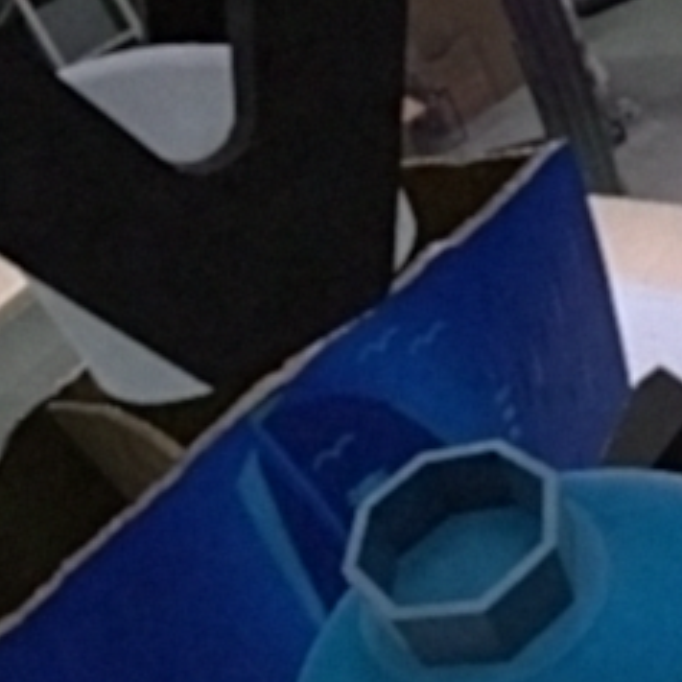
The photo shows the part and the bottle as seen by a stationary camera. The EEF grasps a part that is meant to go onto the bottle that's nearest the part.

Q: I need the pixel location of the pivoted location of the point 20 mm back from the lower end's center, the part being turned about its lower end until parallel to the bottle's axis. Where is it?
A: [132, 90]

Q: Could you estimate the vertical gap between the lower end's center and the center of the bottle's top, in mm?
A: 35.1 mm

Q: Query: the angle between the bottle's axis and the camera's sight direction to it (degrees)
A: 45 degrees

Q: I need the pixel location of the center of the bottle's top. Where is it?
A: [449, 523]

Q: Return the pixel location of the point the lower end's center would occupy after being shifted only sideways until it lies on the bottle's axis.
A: [313, 260]

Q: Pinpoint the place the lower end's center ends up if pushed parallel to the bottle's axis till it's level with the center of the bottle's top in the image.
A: [393, 532]

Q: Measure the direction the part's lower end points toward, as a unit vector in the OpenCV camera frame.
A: [0.38, 0.73, 0.56]

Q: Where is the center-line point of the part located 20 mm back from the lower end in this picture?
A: [142, 85]

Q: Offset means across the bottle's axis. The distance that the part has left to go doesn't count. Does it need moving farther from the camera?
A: No.

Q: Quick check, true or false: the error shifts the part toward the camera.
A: False

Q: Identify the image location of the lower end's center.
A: [246, 283]
